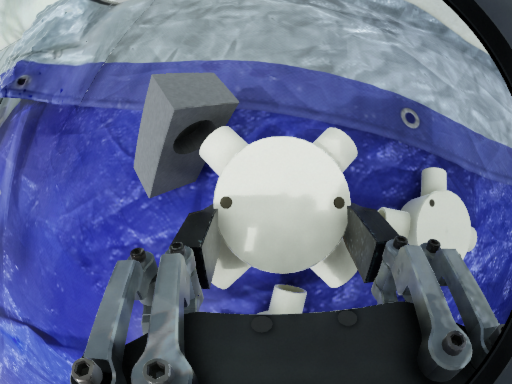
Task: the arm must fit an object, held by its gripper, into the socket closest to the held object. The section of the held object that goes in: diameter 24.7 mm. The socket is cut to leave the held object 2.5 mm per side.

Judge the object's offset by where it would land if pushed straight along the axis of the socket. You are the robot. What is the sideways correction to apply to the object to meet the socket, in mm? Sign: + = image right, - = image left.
-8.6 mm
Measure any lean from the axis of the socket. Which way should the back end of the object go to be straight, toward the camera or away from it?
Toward the camera, by 4°.
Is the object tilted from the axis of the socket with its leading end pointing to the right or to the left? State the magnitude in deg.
Left, 9 degrees
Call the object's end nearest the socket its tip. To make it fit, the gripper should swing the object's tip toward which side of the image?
Right
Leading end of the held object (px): [214, 141]
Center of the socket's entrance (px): [194, 137]
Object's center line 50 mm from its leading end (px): [274, 200]
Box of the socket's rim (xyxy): [173, 120, 215, 154]
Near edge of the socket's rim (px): [186, 127]
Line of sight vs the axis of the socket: 60 degrees
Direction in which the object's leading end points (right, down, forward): [-0.70, -0.70, 0.12]
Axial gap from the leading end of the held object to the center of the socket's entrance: 9.4 mm
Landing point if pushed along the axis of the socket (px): [206, 130]
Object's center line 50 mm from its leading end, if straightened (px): [263, 209]
